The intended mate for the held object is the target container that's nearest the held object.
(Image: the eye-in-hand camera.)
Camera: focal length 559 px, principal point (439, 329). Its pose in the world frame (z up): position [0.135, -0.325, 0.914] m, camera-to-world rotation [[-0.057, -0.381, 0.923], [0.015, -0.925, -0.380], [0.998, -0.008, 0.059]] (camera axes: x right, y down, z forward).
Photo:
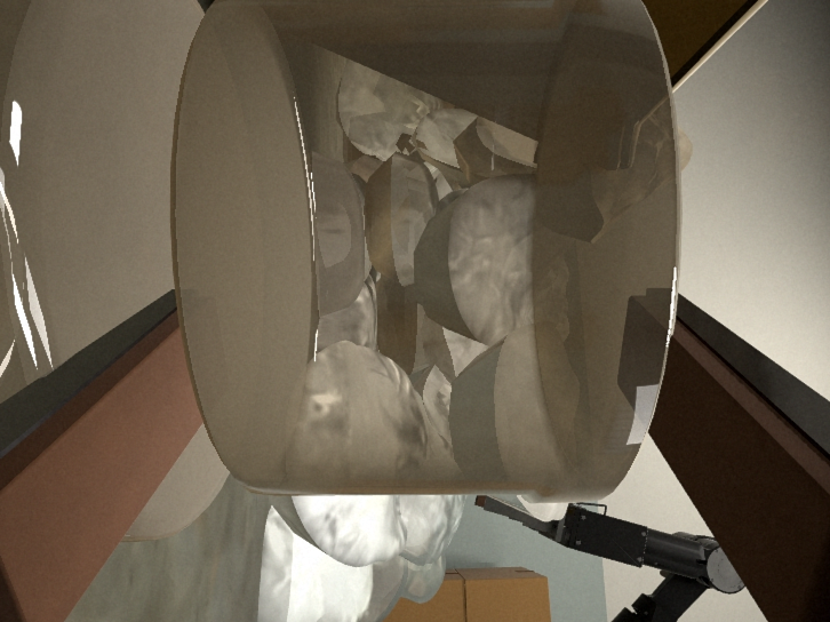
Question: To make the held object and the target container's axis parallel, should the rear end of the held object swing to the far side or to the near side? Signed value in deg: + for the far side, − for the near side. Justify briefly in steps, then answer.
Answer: Leading end at (268, 256)
50 mm back along its center line: (521, 254)
If it were straight, that would be at (519, 256)
The difference has a component of 1.5 px to the near side
At about 1.01 px/mm, that's 1.5 / 1.01 = 1.5 mm
Its rear end leans asin(1.5 / 50) = 2° that way, so its leading end points to the far side
Answer: 2
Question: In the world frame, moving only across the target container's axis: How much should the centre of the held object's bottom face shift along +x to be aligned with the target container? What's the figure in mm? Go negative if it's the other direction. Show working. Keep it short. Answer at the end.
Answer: Move toward the bottom of the picture ≈ 0.1 mm, along [-0.26, -0.97, 0.00]
Move to the far side ≈ -10.0 mm, along [0.97, -0.26, 0.00]
x: 0.1 × -0.26 + -10.0 × 0.97 = -9.7 mm
Answer: -9.7
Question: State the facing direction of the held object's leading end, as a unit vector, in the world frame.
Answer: [0.03, -0.01, -1.00]
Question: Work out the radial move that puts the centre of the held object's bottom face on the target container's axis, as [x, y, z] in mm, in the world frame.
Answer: [-9.7, 2.5, 0.0]
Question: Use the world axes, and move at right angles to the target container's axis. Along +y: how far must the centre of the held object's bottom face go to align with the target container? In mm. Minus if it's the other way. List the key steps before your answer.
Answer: Move toward the bottom of the picture ≈ 0.1 mm, along [-0.26, -0.97, 0.00]
Move to the far side ≈ -10.0 mm, along [0.97, -0.26, 0.00]
y: 0.1 × -0.97 + -10.0 × -0.26 = 2.5 mm
Answer: 2.5
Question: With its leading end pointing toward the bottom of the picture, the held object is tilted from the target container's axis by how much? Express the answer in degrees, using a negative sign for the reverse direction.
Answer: 0
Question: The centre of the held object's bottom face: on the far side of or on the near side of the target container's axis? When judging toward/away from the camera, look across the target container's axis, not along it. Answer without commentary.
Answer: Far side
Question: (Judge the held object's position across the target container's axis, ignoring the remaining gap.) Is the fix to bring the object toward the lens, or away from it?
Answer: Toward the lens, 10.0 mm.
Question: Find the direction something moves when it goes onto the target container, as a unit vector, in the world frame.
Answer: [0.00, 0.00, -1.00]
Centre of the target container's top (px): (198, 256)
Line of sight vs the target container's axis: 70 degrees
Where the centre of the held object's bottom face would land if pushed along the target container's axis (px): (217, 256)
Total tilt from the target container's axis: 2 degrees
